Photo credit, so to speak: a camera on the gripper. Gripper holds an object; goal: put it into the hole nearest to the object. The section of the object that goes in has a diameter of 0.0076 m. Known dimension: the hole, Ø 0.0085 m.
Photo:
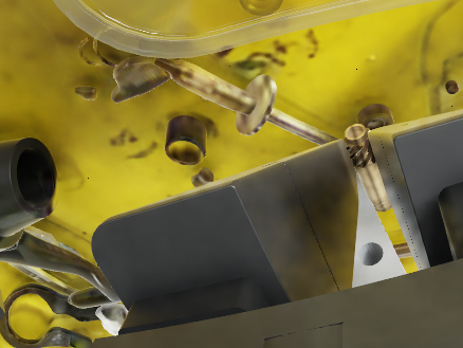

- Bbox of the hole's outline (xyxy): [357, 242, 383, 265]
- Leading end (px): (383, 203)
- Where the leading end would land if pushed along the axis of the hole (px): (390, 220)

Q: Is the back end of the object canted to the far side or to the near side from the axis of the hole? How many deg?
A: Far side, 4°
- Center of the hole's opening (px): (370, 254)
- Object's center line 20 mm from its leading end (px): (367, 162)
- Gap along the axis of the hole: 11 mm

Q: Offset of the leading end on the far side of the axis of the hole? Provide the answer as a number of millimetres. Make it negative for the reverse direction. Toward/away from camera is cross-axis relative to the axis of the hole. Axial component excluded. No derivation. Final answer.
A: 9

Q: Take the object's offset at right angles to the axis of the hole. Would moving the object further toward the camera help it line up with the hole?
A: Yes

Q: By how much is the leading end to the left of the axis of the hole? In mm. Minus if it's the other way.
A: -10
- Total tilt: 4°
